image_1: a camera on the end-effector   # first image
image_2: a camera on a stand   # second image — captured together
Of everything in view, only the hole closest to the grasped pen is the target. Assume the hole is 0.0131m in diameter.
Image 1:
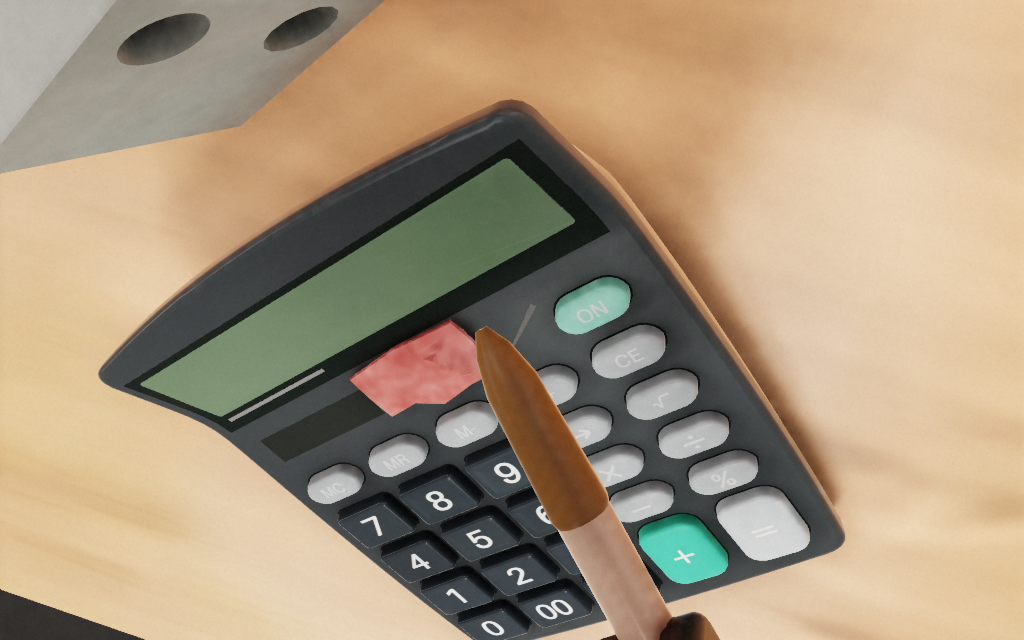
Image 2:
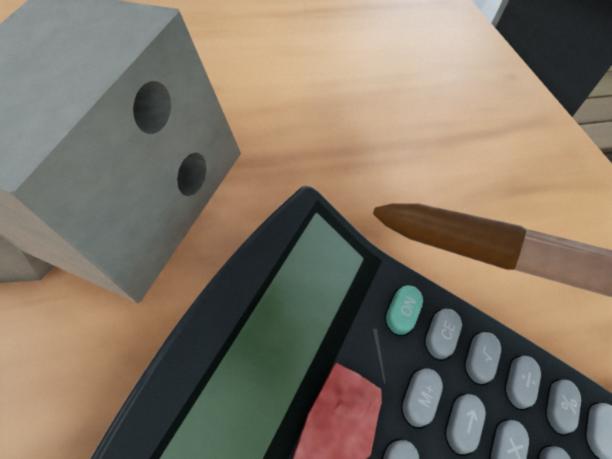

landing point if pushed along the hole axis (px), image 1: (312, 14)
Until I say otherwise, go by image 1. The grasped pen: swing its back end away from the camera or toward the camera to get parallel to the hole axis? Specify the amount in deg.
away, 0.9°
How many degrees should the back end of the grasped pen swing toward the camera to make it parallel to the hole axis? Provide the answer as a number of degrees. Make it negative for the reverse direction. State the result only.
-0.9
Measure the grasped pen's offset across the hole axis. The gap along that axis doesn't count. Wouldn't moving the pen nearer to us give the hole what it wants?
No
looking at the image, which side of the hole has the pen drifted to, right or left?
right
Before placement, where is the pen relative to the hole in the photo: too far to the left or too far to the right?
It's too far to the right.
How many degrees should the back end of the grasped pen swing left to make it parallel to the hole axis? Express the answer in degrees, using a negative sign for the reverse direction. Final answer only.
0.7
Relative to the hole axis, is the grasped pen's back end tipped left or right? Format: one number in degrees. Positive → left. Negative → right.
-0.7
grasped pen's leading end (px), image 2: (374, 211)
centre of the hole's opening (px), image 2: (192, 174)
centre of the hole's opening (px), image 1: (301, 29)
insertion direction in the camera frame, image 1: [-0.47, -0.88, -0.09]
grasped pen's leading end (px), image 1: (480, 329)
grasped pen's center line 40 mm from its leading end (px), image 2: (548, 257)
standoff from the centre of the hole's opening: 54.7 mm
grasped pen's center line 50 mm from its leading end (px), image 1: (628, 597)
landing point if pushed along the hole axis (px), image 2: (198, 160)
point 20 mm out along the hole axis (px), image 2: (250, 192)
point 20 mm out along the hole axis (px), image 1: (362, 143)
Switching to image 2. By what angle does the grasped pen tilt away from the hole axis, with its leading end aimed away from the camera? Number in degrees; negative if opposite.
-0.3
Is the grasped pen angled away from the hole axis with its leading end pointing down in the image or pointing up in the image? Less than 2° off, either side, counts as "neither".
neither
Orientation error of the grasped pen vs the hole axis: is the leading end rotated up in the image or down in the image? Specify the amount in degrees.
down, 1.1°
